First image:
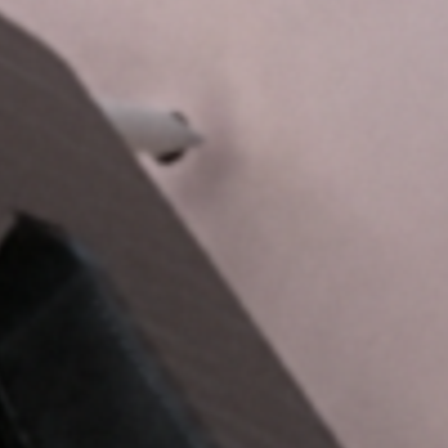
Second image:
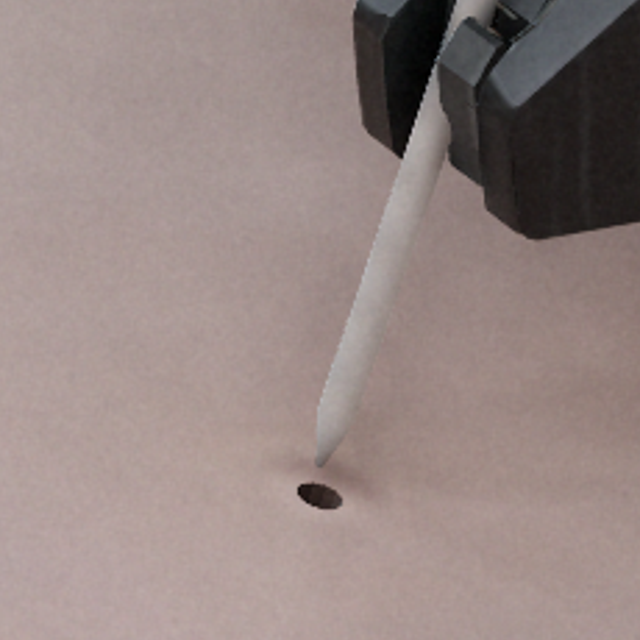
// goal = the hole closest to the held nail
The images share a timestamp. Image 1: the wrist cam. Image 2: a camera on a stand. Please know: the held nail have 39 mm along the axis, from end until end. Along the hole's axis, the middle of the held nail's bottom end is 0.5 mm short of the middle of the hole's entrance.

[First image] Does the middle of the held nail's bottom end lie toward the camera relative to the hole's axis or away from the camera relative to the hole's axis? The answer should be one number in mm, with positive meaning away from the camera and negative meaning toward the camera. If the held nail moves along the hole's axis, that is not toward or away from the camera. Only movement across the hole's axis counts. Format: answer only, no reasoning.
-2
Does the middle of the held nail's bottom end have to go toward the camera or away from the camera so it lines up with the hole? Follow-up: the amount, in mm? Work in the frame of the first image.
2 mm away
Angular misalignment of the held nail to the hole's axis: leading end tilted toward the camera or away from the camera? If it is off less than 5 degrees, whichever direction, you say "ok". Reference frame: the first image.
ok
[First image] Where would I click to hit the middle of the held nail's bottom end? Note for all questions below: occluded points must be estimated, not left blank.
[202, 140]
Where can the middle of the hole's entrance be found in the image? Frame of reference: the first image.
[168, 137]
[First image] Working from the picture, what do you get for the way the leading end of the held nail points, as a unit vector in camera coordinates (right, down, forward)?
[0.62, 0.07, 0.78]
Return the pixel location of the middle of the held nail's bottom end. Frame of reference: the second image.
[319, 465]
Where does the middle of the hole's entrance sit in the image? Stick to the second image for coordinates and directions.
[319, 496]
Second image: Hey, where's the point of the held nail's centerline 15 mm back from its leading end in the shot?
[402, 220]
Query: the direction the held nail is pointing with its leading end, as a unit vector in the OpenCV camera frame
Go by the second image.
[-0.29, 0.85, 0.45]
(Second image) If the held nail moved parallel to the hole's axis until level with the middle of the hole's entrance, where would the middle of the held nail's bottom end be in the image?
[316, 473]
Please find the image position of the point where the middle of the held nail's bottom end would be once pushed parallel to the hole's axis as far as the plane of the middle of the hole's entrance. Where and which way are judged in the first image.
[208, 141]
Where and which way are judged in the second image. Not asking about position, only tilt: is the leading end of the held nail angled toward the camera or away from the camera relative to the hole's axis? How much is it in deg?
1 degree away
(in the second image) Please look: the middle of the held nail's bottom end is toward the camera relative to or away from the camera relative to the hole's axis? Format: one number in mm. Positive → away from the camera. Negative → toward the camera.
2
